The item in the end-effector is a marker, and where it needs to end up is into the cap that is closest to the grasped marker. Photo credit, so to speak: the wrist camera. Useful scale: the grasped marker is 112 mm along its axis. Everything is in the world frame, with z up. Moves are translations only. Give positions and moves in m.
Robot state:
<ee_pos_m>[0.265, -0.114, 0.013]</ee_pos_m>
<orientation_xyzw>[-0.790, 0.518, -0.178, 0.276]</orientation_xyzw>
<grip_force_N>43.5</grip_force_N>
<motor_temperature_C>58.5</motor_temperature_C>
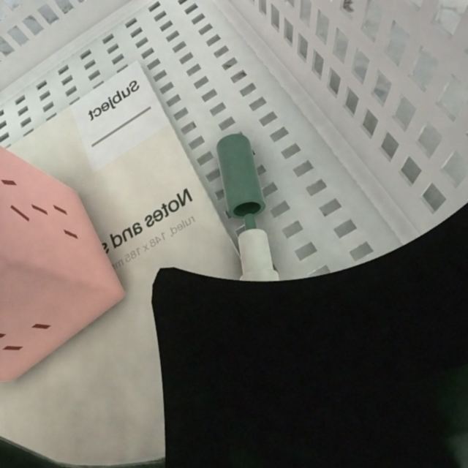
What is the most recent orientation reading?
[-0.790, 0.518, -0.178, 0.276]
